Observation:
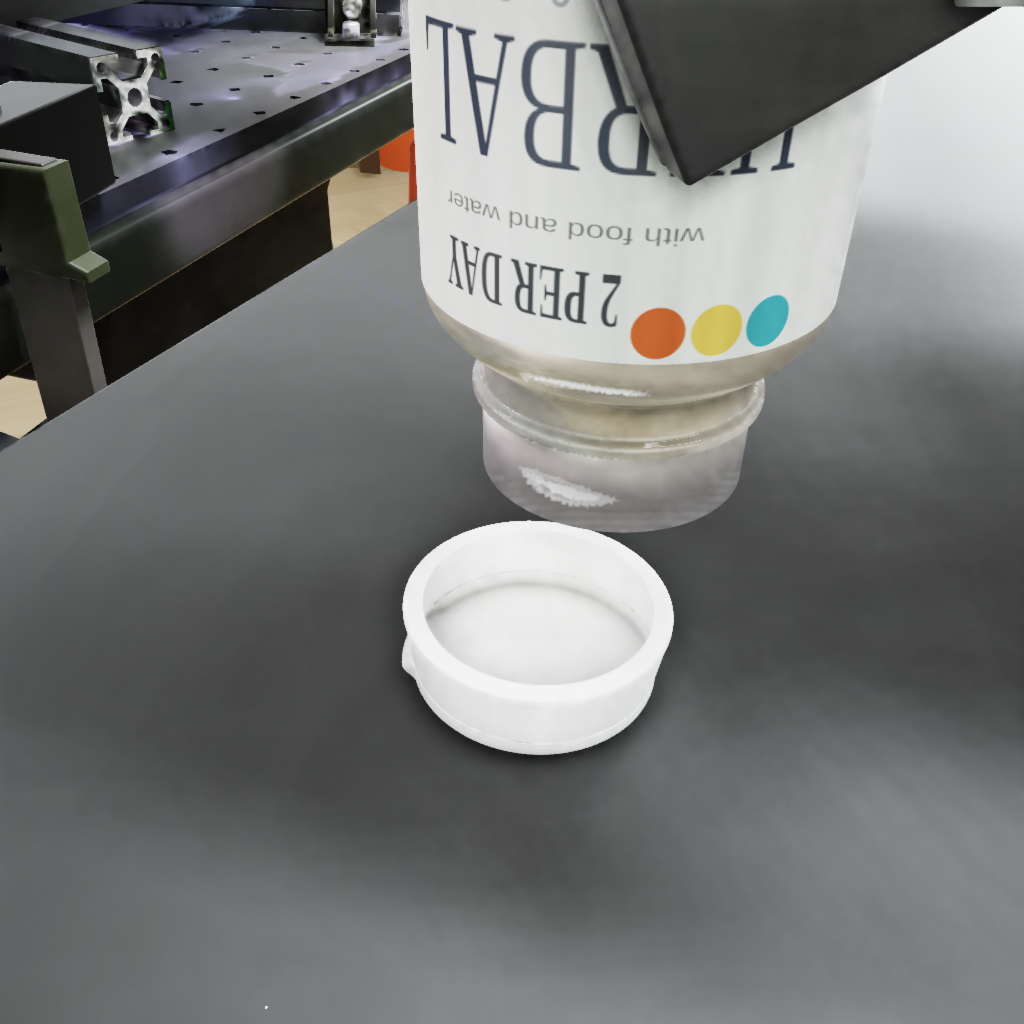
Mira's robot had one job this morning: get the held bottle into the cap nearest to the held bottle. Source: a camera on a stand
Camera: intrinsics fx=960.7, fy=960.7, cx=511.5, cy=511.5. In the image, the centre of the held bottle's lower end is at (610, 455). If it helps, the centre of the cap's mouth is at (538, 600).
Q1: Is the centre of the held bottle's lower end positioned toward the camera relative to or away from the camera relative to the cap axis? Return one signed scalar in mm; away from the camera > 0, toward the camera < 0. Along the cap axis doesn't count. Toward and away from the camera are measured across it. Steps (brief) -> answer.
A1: Bottom at (610, 455), cap at (538, 600)
Gap along the axis ≈ 25.7 mm
Pushed straight in, it lands at (593, 596)
Its miss has a component of 10.0 px away from the camera
Scale that way ≈ 4.29 px/mm
Offset = 10.0 / 4.29 = 2.3 mm
=> +2.3
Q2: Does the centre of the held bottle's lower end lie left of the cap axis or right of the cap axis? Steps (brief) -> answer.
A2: Bottom at (610, 455), cap at (538, 600)
Gap along the axis ≈ 25.7 mm
Pushed straight in, it lands at (593, 596)
Its miss has a component of 54.7 px right
Scale that way ≈ 6.54 px/mm
Offset = 54.7 / 6.54 = 8.4 mm
=> Right
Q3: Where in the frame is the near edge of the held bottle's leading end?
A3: (606, 531)
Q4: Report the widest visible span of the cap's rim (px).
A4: 233 px
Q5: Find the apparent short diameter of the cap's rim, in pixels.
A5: 155 px
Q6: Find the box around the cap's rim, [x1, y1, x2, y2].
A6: [422, 530, 654, 685]
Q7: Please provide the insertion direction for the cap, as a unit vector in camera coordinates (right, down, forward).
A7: [-0.04, 0.81, 0.59]
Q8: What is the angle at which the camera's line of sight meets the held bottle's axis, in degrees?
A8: 58°
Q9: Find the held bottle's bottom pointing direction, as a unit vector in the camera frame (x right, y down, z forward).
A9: [-0.01, 0.81, 0.59]
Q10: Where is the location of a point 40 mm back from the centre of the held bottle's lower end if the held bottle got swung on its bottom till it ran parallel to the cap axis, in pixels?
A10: (646, 158)
